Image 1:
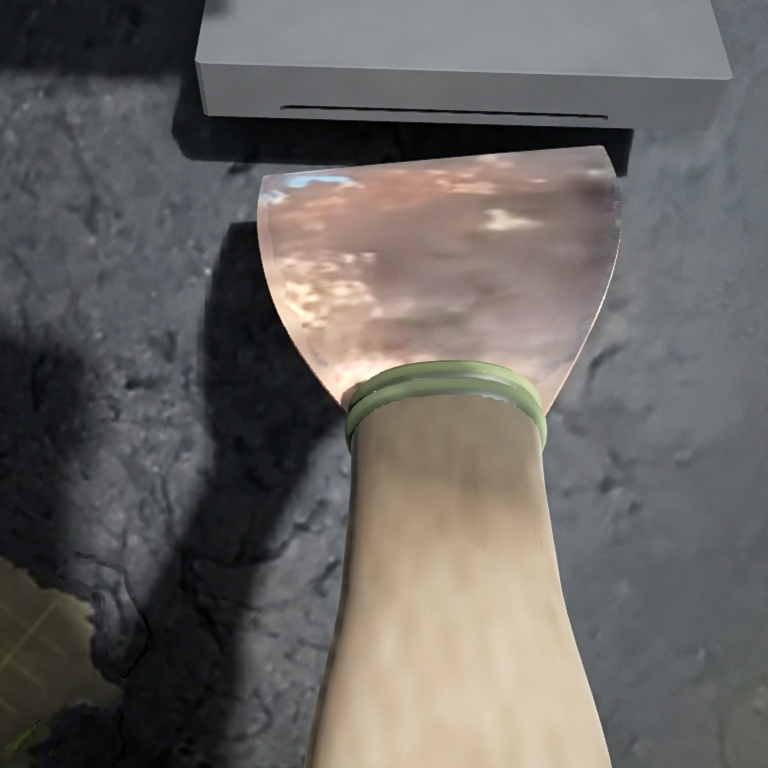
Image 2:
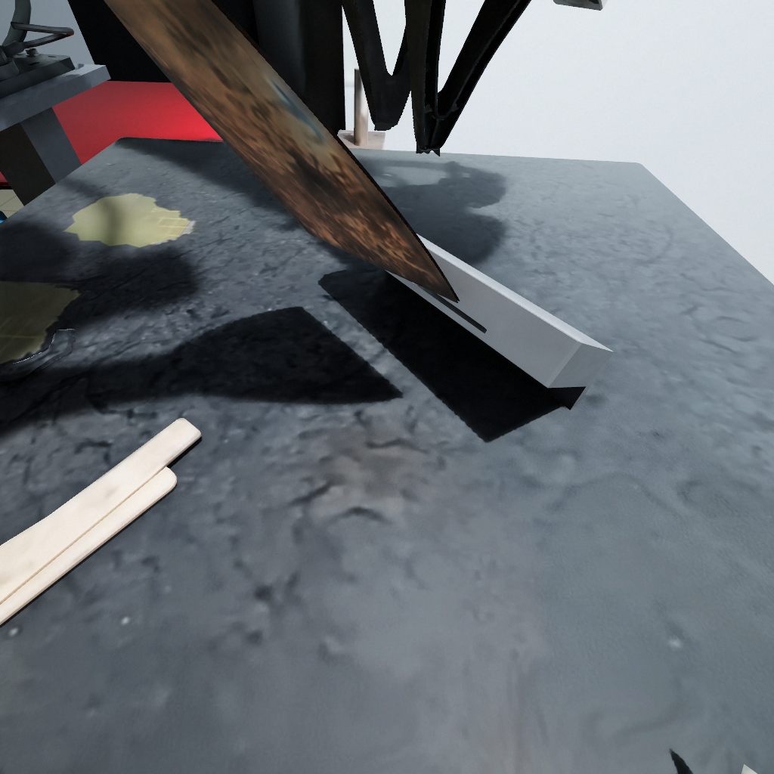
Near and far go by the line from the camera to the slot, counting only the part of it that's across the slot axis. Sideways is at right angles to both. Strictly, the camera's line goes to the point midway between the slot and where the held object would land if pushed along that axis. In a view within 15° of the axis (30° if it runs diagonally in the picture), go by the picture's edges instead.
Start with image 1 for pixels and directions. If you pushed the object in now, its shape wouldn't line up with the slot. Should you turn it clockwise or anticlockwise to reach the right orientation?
Turn it clockwise.
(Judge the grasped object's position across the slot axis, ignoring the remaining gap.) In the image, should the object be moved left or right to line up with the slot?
Right
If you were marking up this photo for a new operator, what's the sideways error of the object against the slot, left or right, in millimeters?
Left, 3.5 mm
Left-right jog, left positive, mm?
-3.5 mm
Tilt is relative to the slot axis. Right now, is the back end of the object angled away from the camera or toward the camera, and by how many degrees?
Toward the camera, 22 degrees
